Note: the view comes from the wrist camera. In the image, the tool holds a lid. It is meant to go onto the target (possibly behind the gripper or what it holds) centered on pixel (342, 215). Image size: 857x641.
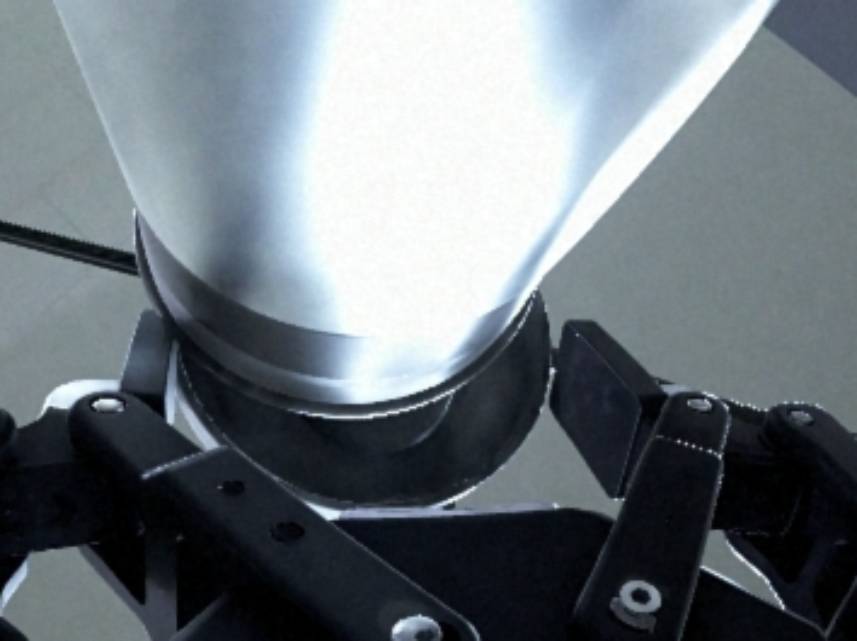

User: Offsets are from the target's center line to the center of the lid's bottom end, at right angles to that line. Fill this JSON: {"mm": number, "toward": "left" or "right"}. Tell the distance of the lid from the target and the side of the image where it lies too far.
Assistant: {"mm": 10.5, "toward": "right"}
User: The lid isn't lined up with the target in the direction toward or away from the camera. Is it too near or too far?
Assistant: Too near
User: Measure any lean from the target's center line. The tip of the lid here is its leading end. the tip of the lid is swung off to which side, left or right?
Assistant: right
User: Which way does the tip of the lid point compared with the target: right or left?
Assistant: Right
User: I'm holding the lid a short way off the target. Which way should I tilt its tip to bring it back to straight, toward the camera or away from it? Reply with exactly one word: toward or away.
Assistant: toward
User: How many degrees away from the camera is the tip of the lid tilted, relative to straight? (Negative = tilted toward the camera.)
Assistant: 6°
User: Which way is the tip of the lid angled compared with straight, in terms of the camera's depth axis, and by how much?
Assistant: Away from the camera, 6°
